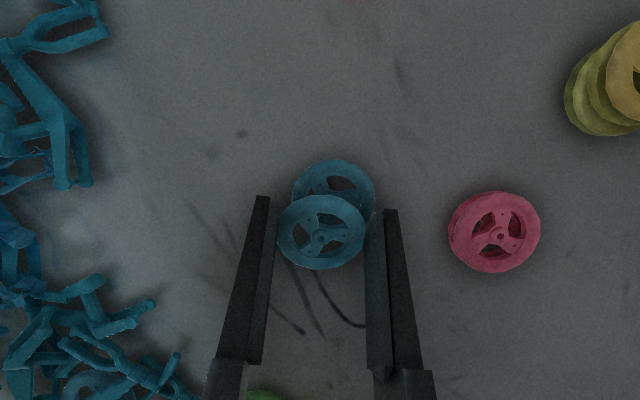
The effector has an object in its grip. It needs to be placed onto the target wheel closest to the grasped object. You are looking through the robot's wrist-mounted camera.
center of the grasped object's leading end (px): (320, 229)
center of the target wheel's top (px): (334, 202)
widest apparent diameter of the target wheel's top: 83 px
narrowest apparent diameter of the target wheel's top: 79 px
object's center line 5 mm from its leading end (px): (320, 239)
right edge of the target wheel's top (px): (375, 198)
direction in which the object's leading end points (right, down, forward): [-0.03, -0.53, 0.85]
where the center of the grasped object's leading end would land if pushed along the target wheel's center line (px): (320, 223)

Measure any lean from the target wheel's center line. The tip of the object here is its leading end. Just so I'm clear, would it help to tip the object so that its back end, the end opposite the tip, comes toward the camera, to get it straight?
Yes

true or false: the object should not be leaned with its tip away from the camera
false

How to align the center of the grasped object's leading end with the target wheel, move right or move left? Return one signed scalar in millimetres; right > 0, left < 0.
5.8

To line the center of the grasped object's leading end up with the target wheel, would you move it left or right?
right

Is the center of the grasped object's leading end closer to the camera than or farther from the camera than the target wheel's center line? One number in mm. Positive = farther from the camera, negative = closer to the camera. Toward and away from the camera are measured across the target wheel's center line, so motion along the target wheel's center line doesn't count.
7.2

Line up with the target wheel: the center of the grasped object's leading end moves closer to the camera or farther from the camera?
closer
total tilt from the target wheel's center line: 17°
